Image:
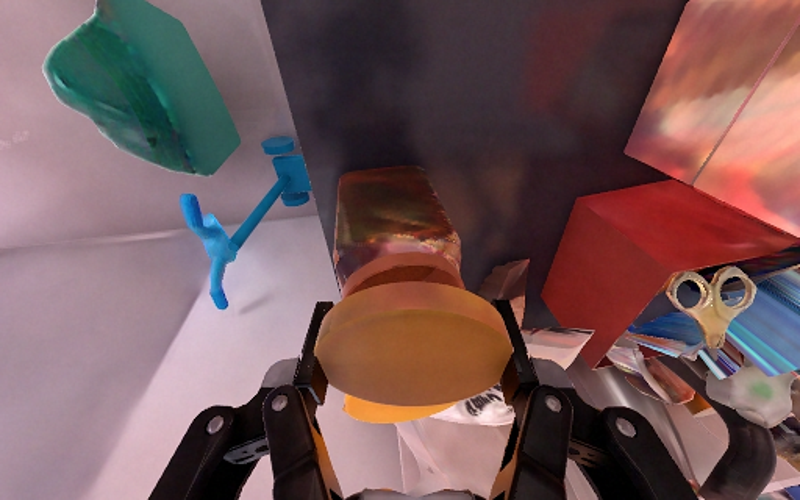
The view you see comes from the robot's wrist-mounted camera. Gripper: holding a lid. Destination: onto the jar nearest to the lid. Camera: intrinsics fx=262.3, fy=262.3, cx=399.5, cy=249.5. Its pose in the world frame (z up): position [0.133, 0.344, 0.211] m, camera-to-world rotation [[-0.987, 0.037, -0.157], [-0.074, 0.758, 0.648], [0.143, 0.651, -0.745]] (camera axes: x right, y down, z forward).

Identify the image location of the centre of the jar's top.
(405, 308)
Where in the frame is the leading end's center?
(411, 344)
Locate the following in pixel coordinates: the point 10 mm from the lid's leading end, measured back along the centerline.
(412, 366)
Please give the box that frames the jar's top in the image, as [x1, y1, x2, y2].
[341, 263, 466, 342]
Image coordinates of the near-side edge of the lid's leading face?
(400, 282)
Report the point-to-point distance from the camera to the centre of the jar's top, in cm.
15.9 cm
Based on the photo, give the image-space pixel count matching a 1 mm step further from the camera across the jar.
1.0
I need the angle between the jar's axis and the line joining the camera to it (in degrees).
54.4
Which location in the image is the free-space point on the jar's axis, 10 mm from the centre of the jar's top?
(408, 323)
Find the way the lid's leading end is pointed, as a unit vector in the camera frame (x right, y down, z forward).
[0.01, -0.64, 0.77]
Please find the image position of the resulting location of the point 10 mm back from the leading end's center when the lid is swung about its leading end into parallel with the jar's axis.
(416, 366)
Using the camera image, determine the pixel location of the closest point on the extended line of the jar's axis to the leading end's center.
(416, 366)
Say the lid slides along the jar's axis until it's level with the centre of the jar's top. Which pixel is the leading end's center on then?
(400, 283)
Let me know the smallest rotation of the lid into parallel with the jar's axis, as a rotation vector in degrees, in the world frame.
[0, -9, 0]
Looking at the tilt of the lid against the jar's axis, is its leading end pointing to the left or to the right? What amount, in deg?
8.7° right
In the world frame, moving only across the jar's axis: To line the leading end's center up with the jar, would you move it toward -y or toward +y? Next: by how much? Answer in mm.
22 mm +y
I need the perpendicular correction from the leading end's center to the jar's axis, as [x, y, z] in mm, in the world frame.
[-4.7, 22.1, 0.0]
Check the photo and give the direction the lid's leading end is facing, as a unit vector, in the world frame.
[-0.16, 0.01, -0.99]
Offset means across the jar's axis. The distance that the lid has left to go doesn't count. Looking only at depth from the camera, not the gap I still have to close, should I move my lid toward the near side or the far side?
Toward the far side.
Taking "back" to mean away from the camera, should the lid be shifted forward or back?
back
